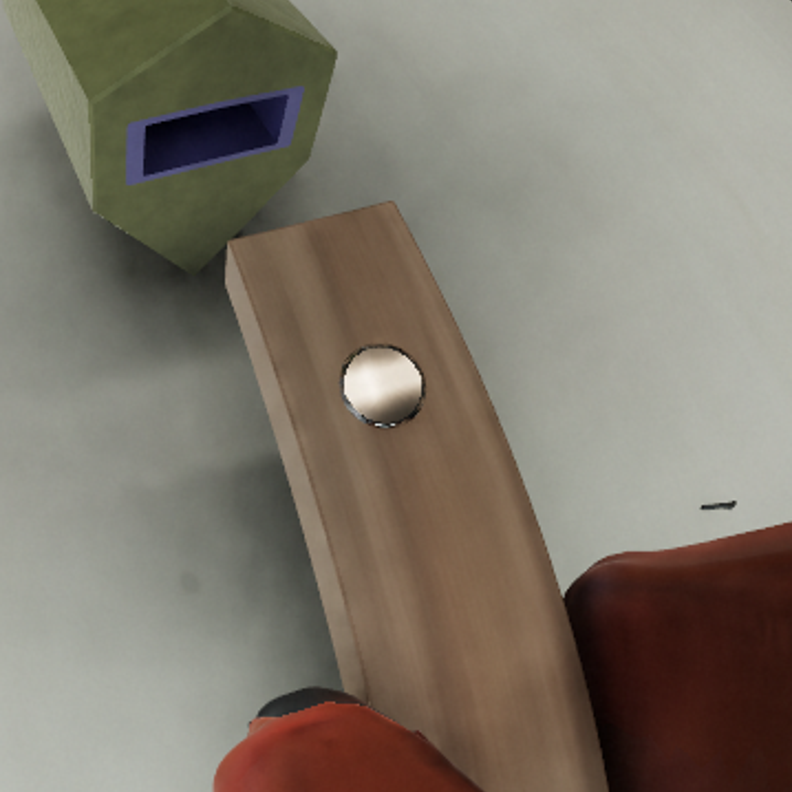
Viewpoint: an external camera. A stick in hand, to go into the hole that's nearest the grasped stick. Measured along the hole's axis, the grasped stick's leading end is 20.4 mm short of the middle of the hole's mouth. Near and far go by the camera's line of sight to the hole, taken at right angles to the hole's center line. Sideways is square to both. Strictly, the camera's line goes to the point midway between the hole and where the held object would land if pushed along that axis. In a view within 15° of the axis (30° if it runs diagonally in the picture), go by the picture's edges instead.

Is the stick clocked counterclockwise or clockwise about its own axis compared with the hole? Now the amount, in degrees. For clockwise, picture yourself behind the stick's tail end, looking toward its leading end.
6° counterclockwise
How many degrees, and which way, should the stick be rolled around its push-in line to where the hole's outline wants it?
6° clockwise.
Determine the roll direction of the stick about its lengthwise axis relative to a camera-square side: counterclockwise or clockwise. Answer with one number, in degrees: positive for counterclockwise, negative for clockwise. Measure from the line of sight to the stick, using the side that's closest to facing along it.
-21
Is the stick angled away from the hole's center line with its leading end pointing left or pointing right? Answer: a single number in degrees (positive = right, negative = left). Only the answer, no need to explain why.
6
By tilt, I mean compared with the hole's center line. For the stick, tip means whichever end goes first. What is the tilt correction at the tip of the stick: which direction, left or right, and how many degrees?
Left, 6°
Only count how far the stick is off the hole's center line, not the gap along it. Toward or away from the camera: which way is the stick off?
Toward the camera
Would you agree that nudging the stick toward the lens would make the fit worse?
Yes
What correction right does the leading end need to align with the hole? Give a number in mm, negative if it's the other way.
-2
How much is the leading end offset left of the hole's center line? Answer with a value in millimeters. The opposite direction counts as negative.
-2
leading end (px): [308, 240]
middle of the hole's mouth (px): [216, 134]
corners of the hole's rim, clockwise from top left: [145, 124], [289, 93], [277, 143], [142, 176]
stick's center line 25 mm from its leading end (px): [403, 478]
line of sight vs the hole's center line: 51°
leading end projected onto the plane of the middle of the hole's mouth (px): [222, 107]
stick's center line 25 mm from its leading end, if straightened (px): [433, 465]
